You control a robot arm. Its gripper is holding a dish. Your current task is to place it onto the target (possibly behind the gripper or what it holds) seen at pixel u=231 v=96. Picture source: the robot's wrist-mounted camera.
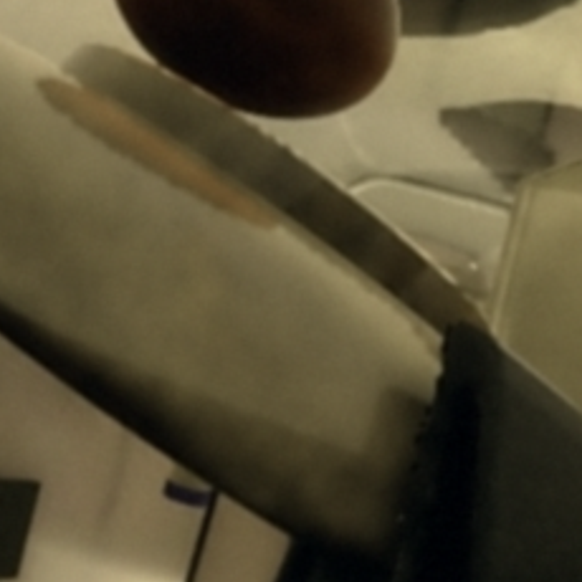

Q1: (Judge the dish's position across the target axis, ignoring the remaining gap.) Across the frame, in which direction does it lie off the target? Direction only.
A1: right

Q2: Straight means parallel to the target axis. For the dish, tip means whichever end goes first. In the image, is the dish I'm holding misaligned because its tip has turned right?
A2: Yes

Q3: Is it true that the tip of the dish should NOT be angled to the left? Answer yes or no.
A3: no
